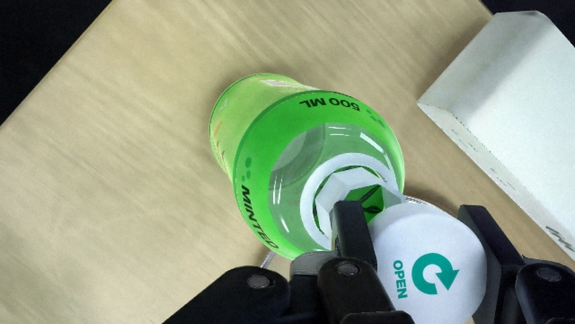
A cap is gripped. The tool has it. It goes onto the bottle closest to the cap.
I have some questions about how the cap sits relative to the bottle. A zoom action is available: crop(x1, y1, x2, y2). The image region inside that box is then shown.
crop(270, 90, 500, 320)
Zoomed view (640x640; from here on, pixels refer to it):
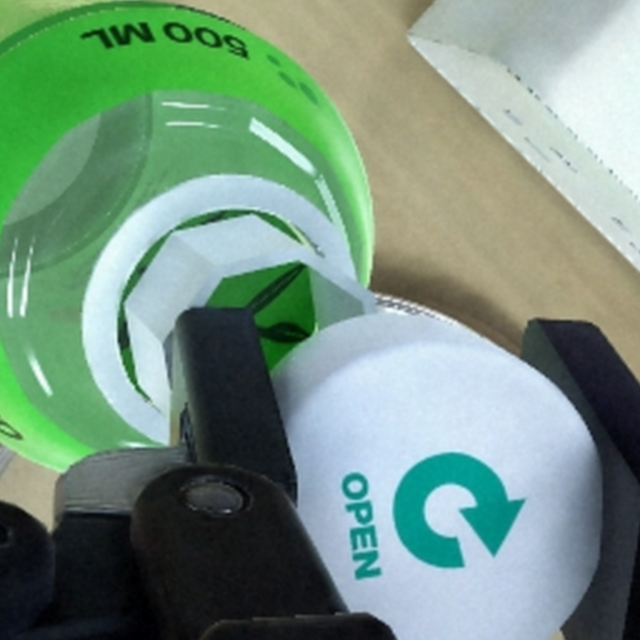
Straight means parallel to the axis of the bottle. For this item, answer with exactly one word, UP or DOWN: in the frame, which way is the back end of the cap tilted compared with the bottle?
UP
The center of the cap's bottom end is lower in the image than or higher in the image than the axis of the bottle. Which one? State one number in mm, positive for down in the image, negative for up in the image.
6.7
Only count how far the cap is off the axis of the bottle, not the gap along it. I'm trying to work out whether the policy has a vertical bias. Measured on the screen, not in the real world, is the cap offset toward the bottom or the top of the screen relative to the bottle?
Bottom
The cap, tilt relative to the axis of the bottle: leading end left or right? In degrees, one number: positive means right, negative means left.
11
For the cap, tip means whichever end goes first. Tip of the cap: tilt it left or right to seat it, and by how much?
Left by 11°
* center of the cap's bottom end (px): (390, 465)
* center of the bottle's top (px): (277, 363)
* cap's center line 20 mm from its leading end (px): (436, 509)
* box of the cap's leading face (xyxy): [235, 312, 545, 617]
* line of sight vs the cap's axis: 15 degrees
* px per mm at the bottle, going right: 9.3
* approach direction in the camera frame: [-0.19, -0.18, 0.97]
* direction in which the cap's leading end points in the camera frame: [0.01, -0.03, 1.00]
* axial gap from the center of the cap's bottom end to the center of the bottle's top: 13.6 mm
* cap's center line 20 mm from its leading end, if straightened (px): (480, 543)
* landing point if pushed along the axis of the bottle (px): (340, 421)
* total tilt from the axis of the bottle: 14 degrees
